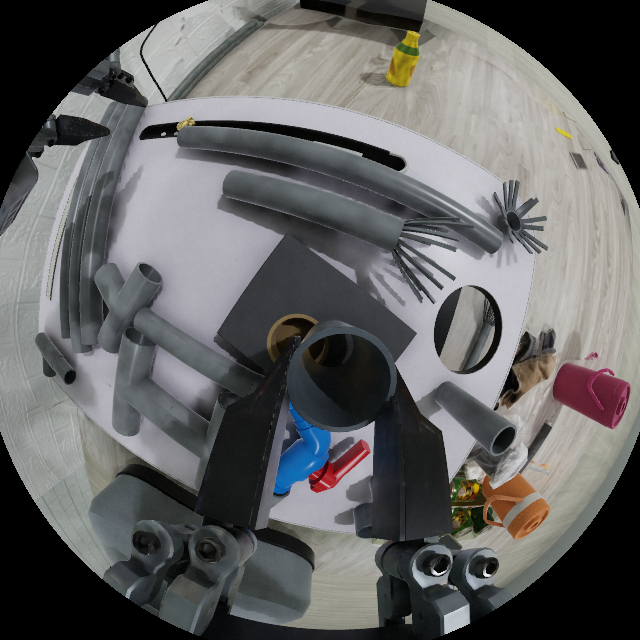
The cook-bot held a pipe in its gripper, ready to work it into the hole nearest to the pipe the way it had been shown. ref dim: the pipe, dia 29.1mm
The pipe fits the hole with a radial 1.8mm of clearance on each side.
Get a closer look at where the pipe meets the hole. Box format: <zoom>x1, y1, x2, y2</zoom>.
<zoom>210, 260, 410, 460</zoom>
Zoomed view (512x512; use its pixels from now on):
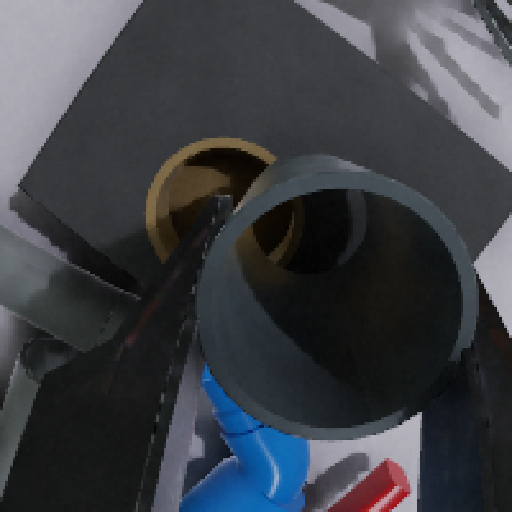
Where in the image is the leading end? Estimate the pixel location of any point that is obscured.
(309, 217)
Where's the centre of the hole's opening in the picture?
(223, 217)
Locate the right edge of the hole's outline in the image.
(294, 218)
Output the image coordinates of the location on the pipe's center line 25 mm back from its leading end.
(315, 236)
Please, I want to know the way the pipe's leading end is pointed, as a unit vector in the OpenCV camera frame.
[0.01, -0.03, 1.00]
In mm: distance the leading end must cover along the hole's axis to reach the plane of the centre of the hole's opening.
Unclear when looking along the axis: about 1 to 16 mm. A side view would settle it.
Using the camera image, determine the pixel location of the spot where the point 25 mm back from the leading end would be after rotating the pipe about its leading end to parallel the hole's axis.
(314, 244)
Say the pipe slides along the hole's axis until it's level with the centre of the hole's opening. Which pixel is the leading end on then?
(308, 212)
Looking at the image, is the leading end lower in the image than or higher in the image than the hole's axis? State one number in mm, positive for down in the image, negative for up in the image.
-1.4
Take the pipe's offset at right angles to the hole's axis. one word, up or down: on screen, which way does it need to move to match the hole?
down
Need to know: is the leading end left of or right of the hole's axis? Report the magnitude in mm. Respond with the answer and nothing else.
right, 19.8 mm
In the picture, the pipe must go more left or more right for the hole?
More left
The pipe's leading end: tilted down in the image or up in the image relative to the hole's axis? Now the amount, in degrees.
down, 3°
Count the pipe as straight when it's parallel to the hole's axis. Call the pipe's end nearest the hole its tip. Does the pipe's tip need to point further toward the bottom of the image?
No
